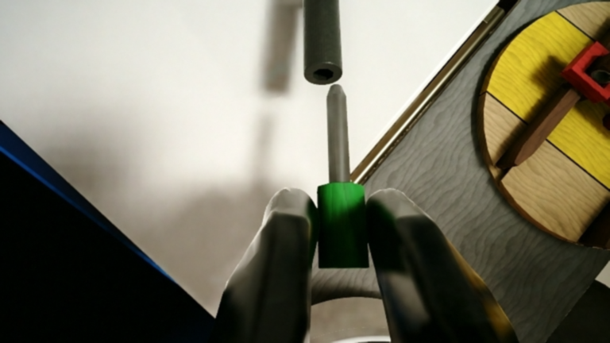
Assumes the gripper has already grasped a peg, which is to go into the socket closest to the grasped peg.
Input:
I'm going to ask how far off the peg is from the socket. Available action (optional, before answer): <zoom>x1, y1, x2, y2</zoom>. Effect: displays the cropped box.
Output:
<zoom>240, 10, 410, 180</zoom>
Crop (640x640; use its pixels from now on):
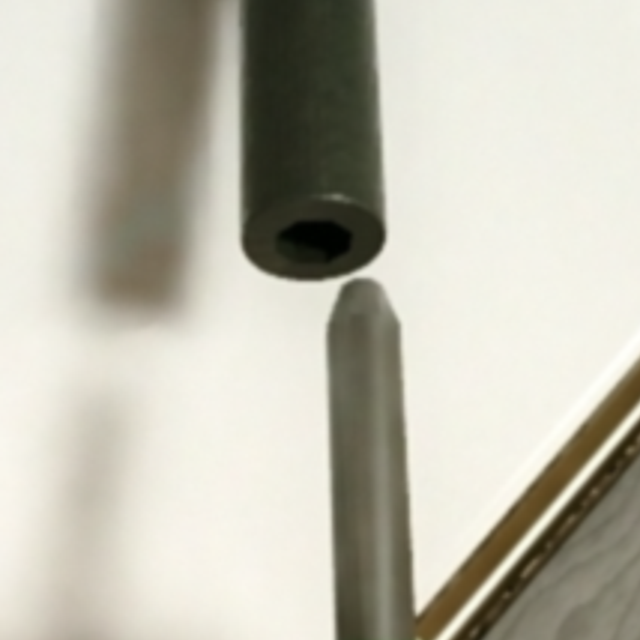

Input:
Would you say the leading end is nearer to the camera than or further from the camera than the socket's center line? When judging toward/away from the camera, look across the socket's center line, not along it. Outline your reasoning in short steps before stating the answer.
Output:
Leading end at (360, 287), socket at (313, 242)
Gap along the axis ≈ 10.4 mm
Pushed straight in, it lands at (356, 194)
Its miss has a component of 44.8 px nearer to the camera
Scale that way ≈ 5.65 px/mm
Offset = 44.8 / 5.65 = 7.9 mm
Answer: Nearer

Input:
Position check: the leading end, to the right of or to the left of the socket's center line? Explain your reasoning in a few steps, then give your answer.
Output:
Leading end at (360, 287), socket at (313, 242)
Gap along the axis ≈ 10.4 mm
Pushed straight in, it lands at (356, 194)
Its miss has a component of 44.9 px to the right
Scale that way ≈ 9.72 px/mm
Offset = 44.9 / 9.72 = 4.6 mm
Answer: Right

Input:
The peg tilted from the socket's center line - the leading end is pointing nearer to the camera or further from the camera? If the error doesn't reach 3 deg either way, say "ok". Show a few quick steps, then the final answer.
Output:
If it were straight, the peg would be seen about 59° from end-on
It's seen about 58° from end-on
Its tail end leans 59 - 58 = 1° nearer to the camera, so its leading end points further from the camera
Answer: ok

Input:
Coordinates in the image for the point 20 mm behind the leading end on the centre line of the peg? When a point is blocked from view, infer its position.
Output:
(368, 475)

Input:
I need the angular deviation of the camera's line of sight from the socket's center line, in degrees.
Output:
57

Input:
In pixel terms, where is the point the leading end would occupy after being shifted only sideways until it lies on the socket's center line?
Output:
(316, 329)
